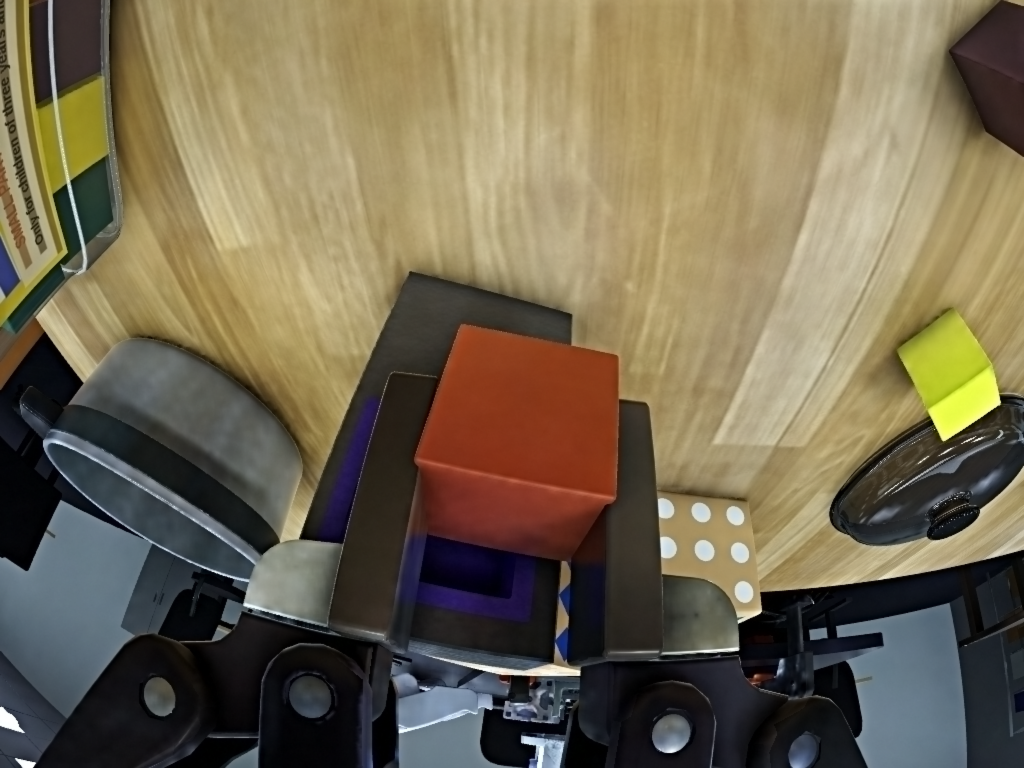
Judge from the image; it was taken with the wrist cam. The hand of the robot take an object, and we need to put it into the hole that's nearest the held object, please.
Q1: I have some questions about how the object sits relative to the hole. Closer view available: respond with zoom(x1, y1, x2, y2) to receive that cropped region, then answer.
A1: zoom(320, 200, 850, 730)
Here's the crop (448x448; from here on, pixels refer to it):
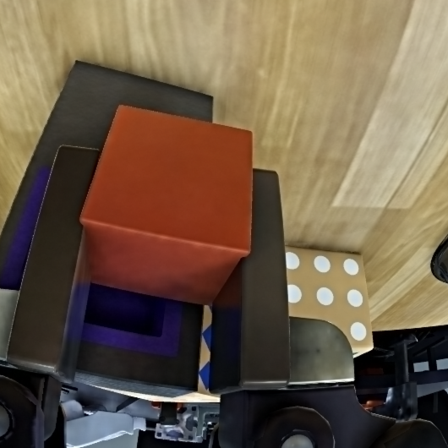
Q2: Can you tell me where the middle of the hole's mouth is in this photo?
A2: [100, 255]
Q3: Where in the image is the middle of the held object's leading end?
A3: [160, 241]
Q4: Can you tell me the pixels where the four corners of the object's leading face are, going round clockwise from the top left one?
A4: [115, 183], [222, 204], [212, 307], [87, 282]
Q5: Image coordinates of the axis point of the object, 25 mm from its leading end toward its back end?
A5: [177, 169]
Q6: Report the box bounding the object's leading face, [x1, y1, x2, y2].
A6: [87, 183, 222, 307]
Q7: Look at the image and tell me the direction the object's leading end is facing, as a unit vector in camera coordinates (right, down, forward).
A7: [-0.11, 0.64, 0.76]
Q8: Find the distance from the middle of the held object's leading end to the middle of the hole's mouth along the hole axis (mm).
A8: 2.4 mm
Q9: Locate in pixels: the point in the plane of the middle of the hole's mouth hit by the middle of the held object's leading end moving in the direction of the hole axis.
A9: [157, 246]
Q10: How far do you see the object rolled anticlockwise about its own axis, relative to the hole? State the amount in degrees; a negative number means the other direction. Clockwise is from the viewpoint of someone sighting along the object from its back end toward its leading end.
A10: -3
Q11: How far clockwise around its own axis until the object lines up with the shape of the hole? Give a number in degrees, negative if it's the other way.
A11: -3
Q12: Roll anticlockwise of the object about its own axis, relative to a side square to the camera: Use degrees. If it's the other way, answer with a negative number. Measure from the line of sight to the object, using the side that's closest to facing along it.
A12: 3
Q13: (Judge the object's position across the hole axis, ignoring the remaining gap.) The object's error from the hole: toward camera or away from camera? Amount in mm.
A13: Away from camera, 7.5 mm.
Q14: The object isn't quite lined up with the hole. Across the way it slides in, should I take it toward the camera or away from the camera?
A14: toward
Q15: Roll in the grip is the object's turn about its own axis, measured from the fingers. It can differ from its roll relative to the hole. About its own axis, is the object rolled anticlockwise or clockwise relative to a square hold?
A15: Clockwise
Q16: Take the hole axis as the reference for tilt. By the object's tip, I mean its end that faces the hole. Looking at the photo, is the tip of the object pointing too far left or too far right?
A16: It's pointing too far right.
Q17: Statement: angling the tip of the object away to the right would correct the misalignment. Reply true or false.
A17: false
